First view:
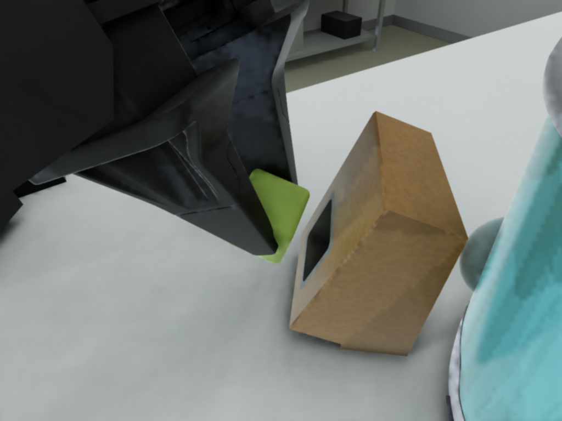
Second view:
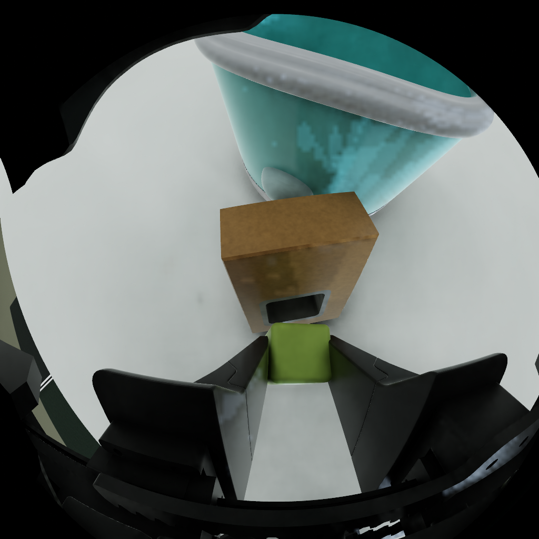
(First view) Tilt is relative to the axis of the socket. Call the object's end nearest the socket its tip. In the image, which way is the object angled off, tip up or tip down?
Tip down

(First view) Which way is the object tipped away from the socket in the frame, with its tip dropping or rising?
dropping

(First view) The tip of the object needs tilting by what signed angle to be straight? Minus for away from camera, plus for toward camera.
-9.2°

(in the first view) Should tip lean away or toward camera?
away

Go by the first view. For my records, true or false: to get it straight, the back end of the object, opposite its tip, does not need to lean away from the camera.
True

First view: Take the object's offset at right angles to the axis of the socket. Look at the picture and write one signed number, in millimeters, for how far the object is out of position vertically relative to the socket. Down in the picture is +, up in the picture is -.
-1.4 mm

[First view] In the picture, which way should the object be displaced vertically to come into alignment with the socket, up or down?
Down

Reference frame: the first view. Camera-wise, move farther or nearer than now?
Nearer
